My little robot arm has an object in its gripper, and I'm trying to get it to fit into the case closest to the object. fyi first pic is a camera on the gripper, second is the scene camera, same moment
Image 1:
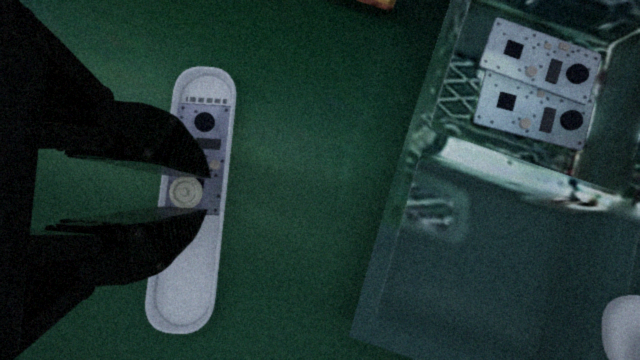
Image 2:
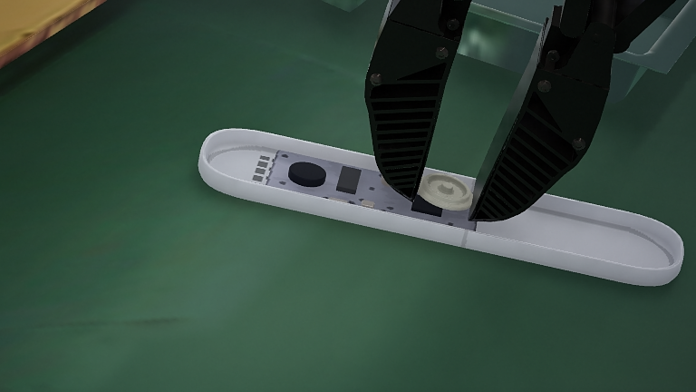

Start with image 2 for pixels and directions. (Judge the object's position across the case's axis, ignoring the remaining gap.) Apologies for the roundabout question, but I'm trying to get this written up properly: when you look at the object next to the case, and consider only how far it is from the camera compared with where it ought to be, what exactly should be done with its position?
Move it farther from the camera
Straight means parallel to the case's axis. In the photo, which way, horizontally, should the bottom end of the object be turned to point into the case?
Right
